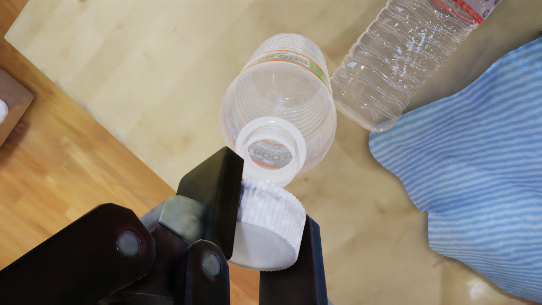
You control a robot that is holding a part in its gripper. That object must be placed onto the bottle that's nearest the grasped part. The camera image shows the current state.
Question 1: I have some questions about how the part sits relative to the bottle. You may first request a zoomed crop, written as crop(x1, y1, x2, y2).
crop(180, 70, 400, 290)
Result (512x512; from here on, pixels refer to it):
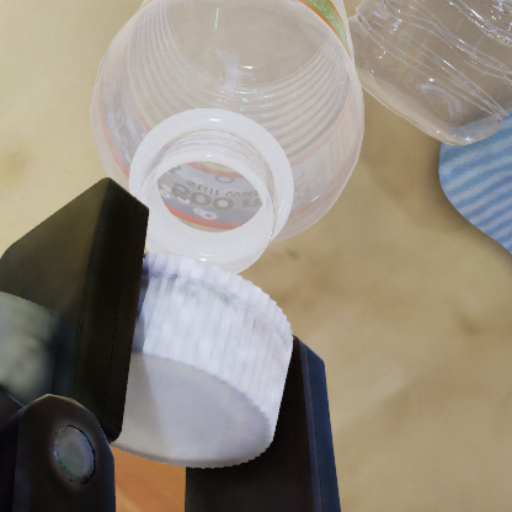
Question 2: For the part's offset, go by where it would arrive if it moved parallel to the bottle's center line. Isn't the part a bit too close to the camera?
Yes
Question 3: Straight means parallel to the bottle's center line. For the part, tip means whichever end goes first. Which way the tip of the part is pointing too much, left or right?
It points too much to the right.
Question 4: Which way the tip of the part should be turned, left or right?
It should be turned to the left.
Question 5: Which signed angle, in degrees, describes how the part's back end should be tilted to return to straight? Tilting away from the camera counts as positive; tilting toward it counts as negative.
-26°
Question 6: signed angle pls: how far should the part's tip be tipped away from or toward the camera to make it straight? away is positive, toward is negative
+26°
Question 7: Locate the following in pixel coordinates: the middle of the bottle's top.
(203, 218)
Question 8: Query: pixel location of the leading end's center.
(184, 320)
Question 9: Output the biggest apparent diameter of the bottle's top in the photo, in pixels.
139 px
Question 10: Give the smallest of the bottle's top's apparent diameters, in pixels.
125 px
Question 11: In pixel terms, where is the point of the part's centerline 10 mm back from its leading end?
(166, 383)
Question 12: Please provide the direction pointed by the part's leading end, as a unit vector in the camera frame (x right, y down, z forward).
[0.21, -0.73, 0.65]
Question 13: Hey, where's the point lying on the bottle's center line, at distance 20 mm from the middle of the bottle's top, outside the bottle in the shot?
(190, 271)
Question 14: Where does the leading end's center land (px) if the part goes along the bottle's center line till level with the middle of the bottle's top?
(212, 203)
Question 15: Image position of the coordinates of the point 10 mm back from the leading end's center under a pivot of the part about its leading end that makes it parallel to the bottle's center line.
(174, 361)
